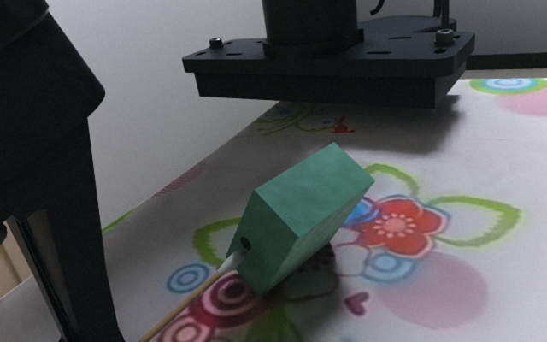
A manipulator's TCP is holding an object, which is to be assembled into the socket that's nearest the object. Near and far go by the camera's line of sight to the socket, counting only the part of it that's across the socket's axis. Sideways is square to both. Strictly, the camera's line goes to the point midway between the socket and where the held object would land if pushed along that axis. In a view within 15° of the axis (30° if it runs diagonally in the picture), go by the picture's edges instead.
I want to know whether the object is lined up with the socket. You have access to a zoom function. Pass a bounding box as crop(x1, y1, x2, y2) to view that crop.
crop(160, 200, 260, 300)
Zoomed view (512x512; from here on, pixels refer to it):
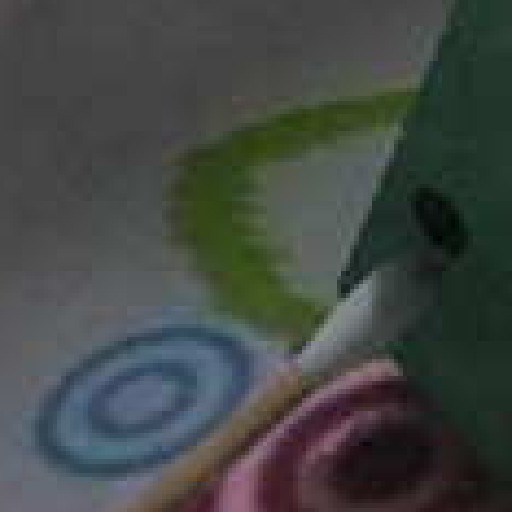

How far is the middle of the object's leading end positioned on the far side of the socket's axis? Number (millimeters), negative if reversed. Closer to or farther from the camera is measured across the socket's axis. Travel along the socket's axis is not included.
+1.6

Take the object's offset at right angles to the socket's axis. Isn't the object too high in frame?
No

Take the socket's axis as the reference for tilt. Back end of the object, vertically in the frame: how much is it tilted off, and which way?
6°, down

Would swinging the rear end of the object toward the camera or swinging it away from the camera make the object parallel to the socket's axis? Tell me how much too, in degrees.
Toward, 4 deg

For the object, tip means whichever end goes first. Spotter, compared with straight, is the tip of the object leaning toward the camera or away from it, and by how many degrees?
Toward the camera, 4°
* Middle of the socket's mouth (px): (440, 222)
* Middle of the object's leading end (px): (437, 258)
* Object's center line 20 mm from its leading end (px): (206, 465)
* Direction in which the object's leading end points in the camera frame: [0.66, -0.52, 0.55]
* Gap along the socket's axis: 0.7 mm
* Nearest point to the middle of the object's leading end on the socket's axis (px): (431, 228)
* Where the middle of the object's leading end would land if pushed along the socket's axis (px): (445, 252)
